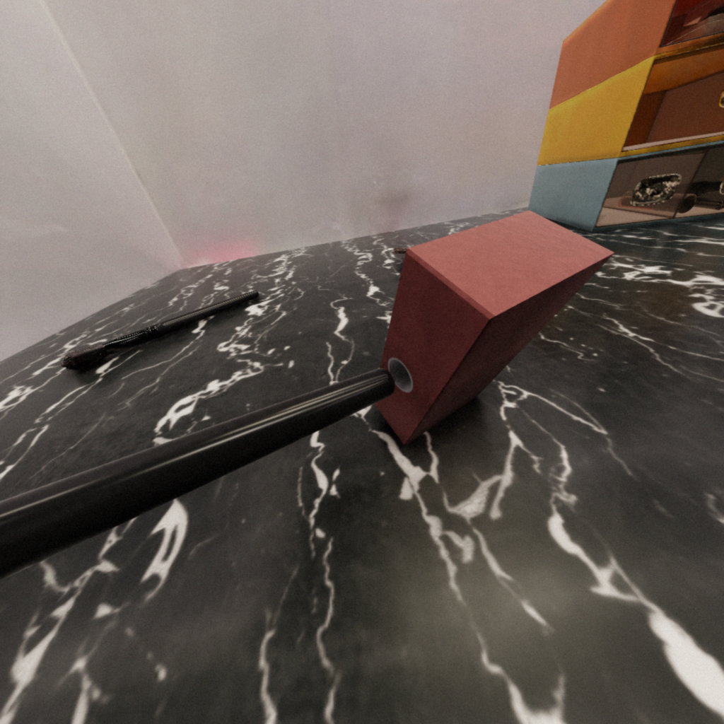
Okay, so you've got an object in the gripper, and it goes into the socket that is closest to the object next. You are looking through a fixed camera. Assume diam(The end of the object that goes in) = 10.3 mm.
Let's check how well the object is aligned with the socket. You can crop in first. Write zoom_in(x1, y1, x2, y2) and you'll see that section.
zoom_in(270, 300, 460, 490)
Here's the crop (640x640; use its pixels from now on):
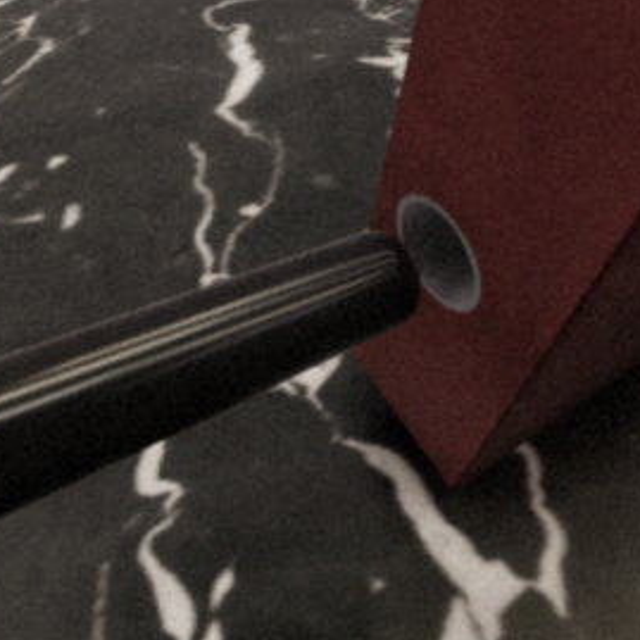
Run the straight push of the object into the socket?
Not yet. Tilt the object's tail end 5° down in the image and 5° farther from the camera, pivoting on its leading end. Shift the object 3.0 mm farther from the camera. Then push it straight in.
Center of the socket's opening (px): (436, 253)
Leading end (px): (408, 267)
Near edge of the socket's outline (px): (461, 240)
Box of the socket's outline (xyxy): [401, 202, 474, 304]
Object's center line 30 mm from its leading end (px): (92, 399)
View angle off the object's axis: 59°
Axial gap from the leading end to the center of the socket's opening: 4.7 mm
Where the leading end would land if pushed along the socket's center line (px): (448, 245)
